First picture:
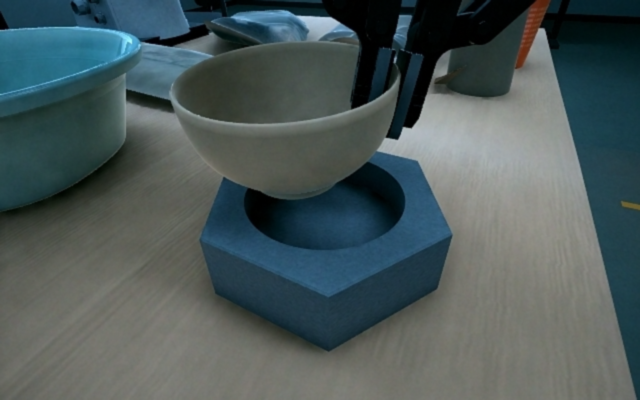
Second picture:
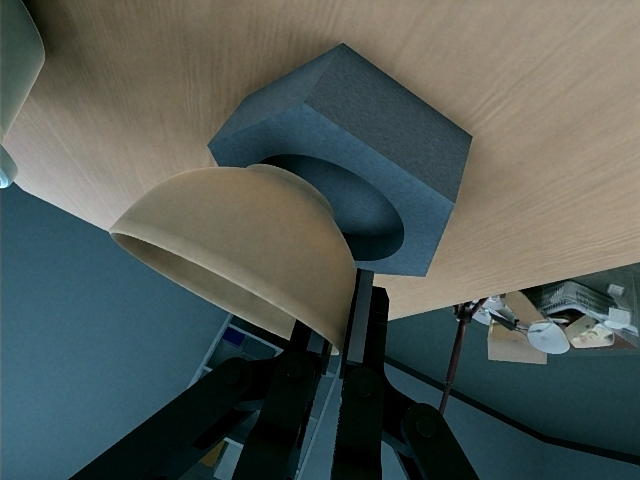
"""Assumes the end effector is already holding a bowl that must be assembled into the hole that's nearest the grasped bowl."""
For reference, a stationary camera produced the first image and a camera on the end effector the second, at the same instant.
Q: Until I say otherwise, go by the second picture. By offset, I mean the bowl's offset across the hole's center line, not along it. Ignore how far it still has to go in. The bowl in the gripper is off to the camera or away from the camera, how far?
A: To the camera, 6.8 mm.

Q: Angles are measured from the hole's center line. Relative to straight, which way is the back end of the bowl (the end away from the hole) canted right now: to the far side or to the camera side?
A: Far side

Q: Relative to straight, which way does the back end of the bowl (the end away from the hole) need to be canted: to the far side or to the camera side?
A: Camera side

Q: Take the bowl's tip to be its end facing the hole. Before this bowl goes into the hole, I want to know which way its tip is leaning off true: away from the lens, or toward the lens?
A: Toward the lens

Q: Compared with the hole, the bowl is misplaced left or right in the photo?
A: Left

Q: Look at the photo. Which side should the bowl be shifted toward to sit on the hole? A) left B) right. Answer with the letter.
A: B
